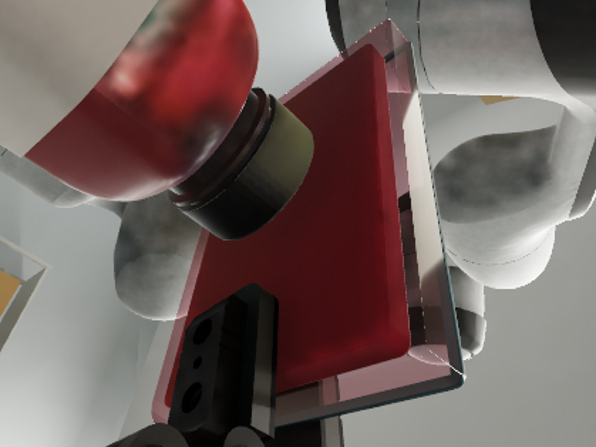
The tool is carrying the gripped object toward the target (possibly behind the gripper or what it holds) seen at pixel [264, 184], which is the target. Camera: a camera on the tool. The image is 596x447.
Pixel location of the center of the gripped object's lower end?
(282, 197)
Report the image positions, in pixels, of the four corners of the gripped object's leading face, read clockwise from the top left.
(225, 136), (389, 15), (426, 353), (140, 437)
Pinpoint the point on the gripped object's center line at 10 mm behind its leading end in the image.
(303, 215)
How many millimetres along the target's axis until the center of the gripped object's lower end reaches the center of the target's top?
7.0 mm
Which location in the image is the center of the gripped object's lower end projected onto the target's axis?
(279, 196)
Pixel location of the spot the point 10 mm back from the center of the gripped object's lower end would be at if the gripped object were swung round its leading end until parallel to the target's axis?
(303, 215)
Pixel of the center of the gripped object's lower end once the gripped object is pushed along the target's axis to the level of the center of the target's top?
(266, 184)
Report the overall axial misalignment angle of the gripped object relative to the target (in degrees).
0 degrees
